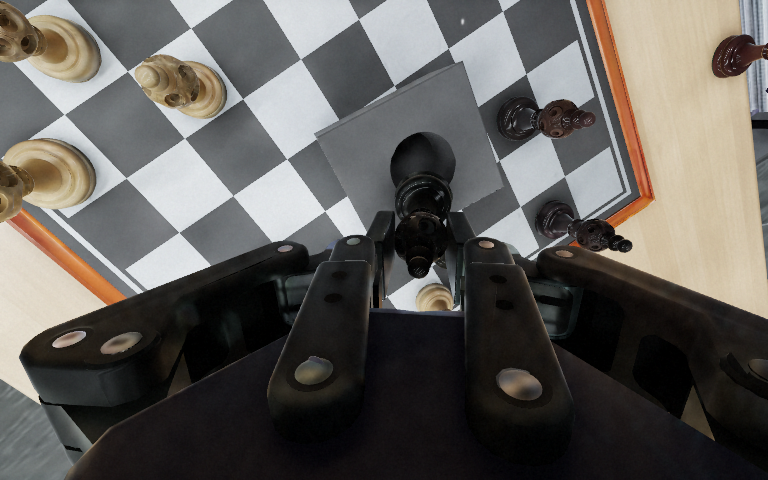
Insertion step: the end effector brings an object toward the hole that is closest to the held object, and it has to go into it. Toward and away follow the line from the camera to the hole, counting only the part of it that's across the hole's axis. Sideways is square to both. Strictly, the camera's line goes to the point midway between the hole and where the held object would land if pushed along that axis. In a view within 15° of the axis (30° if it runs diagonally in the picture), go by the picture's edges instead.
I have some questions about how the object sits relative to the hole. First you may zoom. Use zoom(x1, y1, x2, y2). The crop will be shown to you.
zoom(310, 100, 570, 360)
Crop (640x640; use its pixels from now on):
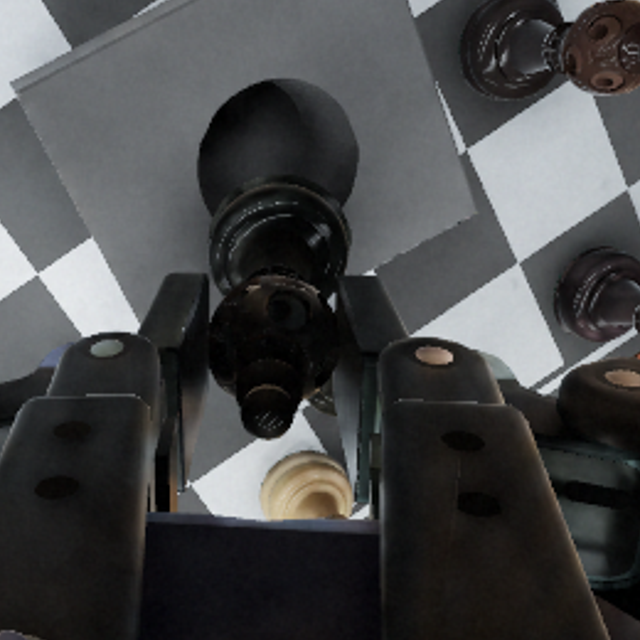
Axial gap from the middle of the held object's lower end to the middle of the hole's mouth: 7.3 mm
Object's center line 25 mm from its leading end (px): [277, 292]
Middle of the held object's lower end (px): [278, 242]
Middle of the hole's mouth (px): [279, 166]
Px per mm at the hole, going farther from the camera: 4.6
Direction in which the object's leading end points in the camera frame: [0.11, -0.47, 0.88]
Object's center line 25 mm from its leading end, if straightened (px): [323, 272]

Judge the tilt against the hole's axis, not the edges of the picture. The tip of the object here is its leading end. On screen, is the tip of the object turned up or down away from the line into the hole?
up
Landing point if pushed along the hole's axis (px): [267, 235]

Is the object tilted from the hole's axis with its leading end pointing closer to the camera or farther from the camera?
Farther

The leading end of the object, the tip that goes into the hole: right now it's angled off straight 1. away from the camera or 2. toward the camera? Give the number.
1
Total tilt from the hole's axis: 20°
